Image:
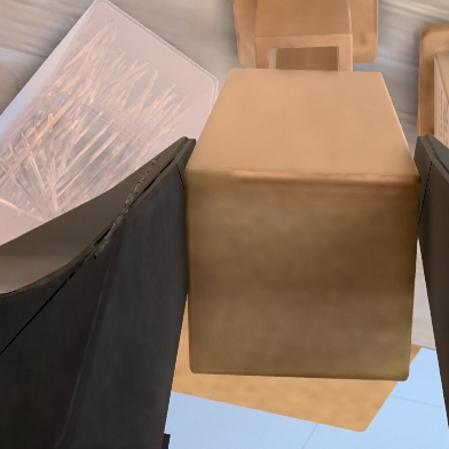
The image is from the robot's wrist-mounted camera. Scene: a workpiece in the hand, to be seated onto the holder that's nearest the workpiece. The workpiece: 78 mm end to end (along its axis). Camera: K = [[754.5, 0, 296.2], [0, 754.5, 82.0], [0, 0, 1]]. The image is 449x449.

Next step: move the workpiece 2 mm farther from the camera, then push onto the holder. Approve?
No. Tilt the workpiece's tail end 19° farther from the camera, pivoting on its leading end. Roll it 4° counterclockwise, as seen from its tail end. Then make that move, and guide it straight on.
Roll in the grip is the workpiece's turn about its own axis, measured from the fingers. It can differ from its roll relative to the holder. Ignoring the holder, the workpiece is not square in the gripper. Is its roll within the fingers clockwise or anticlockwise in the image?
Clockwise
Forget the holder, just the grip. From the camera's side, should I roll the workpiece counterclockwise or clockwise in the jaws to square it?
counterclockwise
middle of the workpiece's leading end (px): (304, 142)
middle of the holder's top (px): (304, 76)
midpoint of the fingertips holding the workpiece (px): (303, 129)
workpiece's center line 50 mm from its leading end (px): (302, 217)
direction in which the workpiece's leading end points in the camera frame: [0.02, -0.25, 0.97]
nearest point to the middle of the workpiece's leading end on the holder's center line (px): (304, 147)
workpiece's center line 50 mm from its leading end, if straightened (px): (303, 276)
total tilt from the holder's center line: 19°
